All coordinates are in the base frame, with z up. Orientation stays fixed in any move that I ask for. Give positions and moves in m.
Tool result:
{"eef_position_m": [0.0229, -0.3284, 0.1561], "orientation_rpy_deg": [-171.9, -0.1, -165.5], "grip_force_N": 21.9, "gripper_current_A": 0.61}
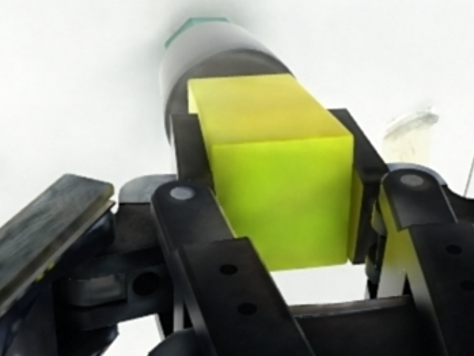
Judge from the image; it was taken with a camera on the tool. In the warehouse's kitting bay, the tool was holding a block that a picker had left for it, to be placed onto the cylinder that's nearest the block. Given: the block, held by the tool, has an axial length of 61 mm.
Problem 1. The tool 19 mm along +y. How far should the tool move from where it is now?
[0.0000, 0.0190, 0.0000]
